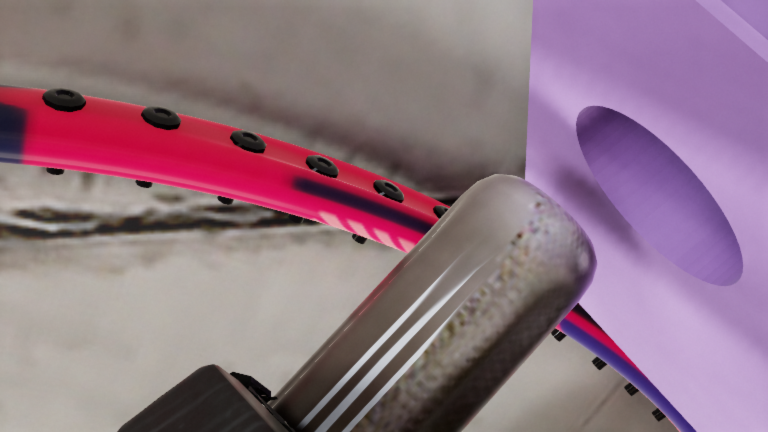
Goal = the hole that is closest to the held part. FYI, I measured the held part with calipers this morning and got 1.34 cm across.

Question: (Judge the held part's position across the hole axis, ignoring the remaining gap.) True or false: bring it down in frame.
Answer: True
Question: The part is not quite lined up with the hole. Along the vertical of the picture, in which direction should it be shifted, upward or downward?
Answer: Downward
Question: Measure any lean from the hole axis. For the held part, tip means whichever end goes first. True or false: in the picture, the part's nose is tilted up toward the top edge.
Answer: True
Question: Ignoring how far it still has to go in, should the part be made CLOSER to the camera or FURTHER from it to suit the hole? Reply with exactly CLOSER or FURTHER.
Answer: CLOSER
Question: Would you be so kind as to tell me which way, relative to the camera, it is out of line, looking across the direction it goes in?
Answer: Away from the camera
